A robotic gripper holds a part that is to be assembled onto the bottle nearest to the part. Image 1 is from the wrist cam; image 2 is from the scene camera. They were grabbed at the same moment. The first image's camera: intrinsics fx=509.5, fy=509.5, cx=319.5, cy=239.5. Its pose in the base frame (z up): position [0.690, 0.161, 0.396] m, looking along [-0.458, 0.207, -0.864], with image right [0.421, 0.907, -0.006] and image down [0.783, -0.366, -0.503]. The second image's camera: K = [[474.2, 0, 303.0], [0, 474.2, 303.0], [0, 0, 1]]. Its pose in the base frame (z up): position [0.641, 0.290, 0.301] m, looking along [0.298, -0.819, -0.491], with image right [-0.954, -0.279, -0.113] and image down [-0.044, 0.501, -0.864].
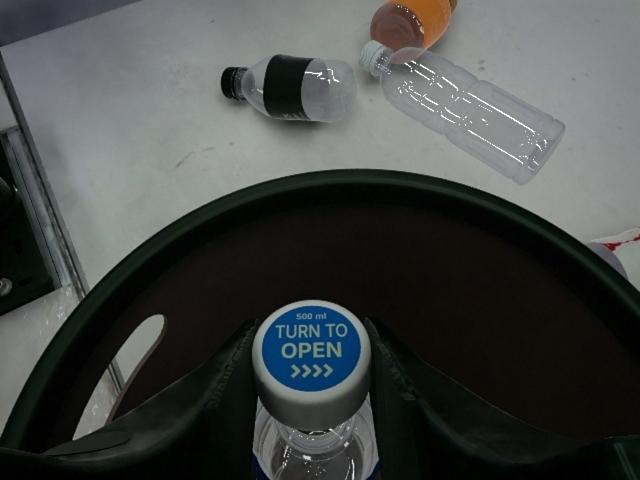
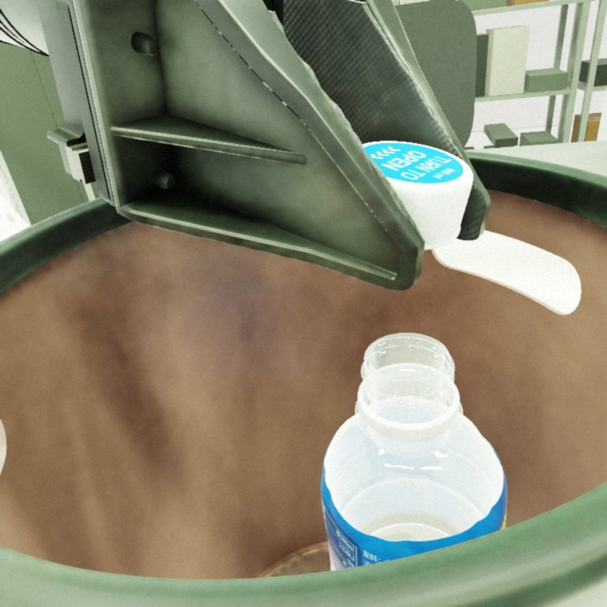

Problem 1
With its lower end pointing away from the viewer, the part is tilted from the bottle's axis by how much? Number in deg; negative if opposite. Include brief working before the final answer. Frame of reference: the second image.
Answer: If it were straight, the part would be seen about 70° from end-on
It's seen about 64° from end-on
Its top leans 70 - 64 = 6° toward the viewer, so its lower end points away from the viewer
Answer: 6
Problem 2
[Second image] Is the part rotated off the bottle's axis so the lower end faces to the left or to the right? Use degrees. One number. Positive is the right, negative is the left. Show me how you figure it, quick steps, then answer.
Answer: Lower end at [397, 218]
10 mm back along its center line: [405, 181]
If it were straight, that would be at [396, 179]
The difference has a component of 8.8 px to the right
At about 4.23 px/mm, that's 8.8 / 4.23 = 2.1 mm
Its top leans asin(2.1 / 10) = 12° that way, so its lower end points to the left
Answer: -12
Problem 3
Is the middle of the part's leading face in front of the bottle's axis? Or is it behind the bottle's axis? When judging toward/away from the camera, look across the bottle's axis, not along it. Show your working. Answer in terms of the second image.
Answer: The second image: lower end at [397, 218], bottle at [406, 354]
The first image: lower end at [313, 375], bottle at [314, 402]
Let g be the gap along the axis, d the offset away from the second image's camera, and s the offset to the right in the second image
s ≈ -2.0 mm
In the second image it looks 34.4 mm out along the axis: 0.81 g + 0.59 d + 0.01 s = 34.4
In the first image it looks -0.1 mm across the axis (right is positive): -0.89 d - 0.46 s = -0.1
Solving: g = 41.7 mm, d = 1.1 mm
Answer: Behind
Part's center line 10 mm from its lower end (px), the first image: [311, 356]
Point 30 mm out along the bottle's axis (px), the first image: [313, 379]
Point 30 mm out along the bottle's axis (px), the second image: [405, 262]
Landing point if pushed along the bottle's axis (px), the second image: [399, 352]
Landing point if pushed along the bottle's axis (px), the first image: [315, 408]
